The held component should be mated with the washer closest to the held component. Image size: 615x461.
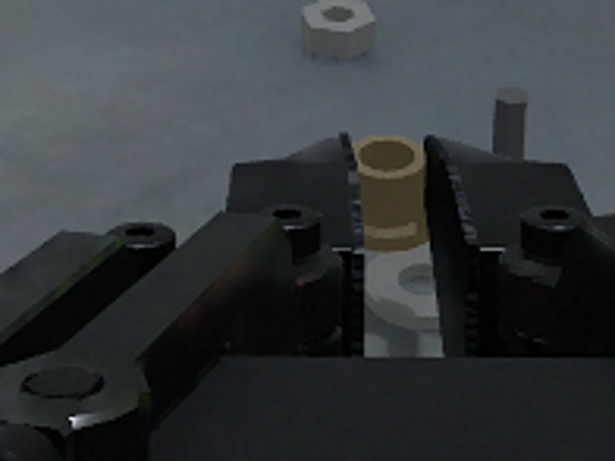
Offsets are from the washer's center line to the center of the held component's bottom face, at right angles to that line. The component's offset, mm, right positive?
-5.2 mm
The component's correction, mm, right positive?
5.2 mm
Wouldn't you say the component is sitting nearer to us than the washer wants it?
Yes
